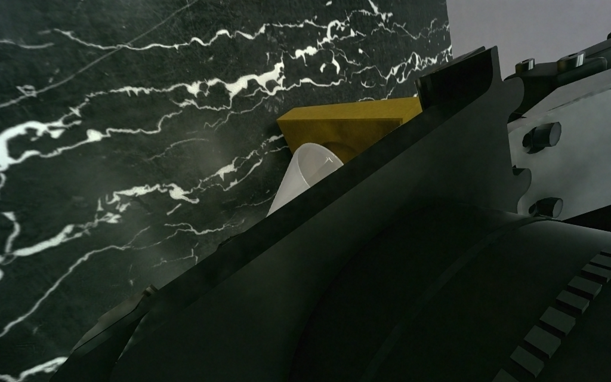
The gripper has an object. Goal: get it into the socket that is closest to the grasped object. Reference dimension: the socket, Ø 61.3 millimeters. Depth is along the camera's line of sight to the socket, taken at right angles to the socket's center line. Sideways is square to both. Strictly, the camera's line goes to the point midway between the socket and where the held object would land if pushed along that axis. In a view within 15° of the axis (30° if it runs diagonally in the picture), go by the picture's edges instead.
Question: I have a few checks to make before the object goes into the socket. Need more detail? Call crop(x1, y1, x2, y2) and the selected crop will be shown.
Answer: crop(250, 80, 440, 270)
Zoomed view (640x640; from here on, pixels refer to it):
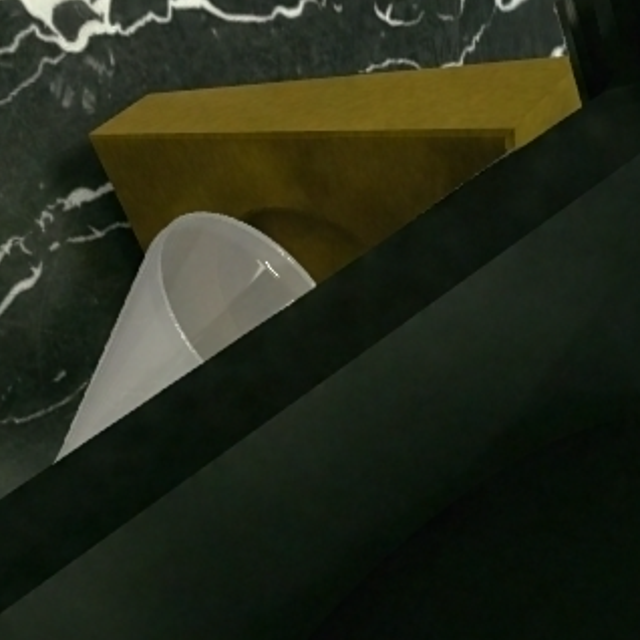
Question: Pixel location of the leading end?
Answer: [246, 326]
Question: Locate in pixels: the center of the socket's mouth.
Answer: [320, 330]
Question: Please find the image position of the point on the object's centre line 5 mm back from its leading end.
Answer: [232, 338]
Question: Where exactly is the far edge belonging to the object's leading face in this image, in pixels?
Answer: [208, 368]
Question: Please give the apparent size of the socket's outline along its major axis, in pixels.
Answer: 285
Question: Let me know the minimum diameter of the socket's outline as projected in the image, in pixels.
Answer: 161
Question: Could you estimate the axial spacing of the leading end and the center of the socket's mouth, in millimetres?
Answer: 5.0
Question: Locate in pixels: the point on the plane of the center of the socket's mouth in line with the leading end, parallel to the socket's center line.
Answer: [260, 314]
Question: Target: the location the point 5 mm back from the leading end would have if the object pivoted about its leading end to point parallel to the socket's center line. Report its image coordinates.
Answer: [233, 339]
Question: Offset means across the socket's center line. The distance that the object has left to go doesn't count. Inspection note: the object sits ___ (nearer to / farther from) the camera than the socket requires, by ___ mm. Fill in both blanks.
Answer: Farther from, 13.8 mm
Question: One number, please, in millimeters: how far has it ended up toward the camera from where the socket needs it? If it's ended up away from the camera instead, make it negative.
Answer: -13.8 mm
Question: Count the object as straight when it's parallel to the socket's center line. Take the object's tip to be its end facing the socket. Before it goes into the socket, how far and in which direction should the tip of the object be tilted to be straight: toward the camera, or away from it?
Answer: 3.2° toward the camera
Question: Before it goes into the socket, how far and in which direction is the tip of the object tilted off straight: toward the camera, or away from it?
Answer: 3.2° away from the camera
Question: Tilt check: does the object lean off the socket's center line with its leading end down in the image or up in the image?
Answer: Down
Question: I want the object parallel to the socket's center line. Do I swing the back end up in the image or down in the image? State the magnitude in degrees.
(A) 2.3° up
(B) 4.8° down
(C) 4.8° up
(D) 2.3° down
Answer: D
